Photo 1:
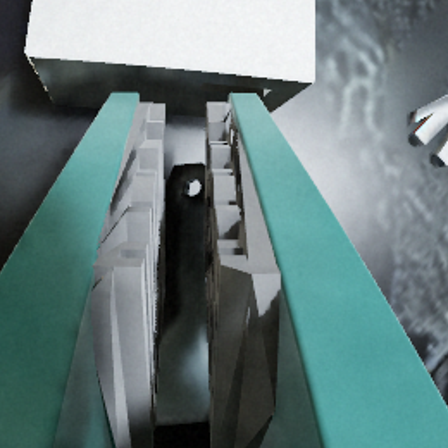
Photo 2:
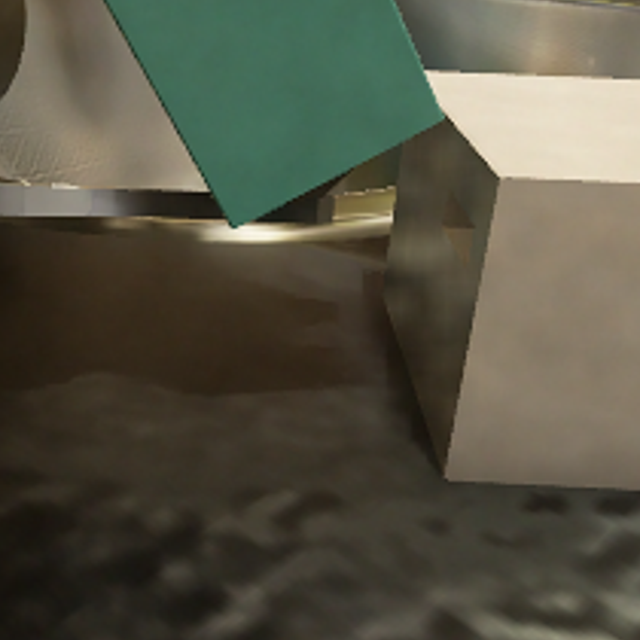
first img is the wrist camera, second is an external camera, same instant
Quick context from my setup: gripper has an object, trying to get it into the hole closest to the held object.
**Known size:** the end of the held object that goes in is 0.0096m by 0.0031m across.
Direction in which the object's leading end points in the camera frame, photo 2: [1.00, 0.04, -0.02]

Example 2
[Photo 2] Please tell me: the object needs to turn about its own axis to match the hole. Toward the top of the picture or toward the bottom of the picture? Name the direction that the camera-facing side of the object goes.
Down
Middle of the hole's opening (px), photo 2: (457, 226)
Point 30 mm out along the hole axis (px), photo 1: (224, 270)
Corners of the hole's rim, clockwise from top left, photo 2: (448, 186), (474, 225), (466, 269), (442, 227)

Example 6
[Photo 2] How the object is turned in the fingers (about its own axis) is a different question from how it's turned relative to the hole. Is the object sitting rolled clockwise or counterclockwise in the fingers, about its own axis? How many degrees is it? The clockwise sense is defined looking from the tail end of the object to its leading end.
Counterclockwise, 13°
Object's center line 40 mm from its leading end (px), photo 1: (178, 400)
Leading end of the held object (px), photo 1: (195, 163)

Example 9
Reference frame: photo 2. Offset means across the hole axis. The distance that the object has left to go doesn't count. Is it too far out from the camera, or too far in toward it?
Too far out from the camera, 6 mm.

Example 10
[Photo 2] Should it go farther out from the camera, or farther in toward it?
Farther in toward the camera, 6 mm.

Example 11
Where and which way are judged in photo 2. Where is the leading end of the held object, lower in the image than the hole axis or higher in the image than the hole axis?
Higher

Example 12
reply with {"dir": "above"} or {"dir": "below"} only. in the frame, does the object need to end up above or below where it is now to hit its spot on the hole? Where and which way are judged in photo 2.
{"dir": "below"}
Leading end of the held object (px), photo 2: (332, 209)
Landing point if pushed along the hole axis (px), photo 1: (199, 88)
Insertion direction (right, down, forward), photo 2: [1.00, 0.04, -0.02]
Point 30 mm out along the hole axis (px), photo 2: (178, 214)
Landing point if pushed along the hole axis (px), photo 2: (444, 214)
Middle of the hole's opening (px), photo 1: (234, 89)
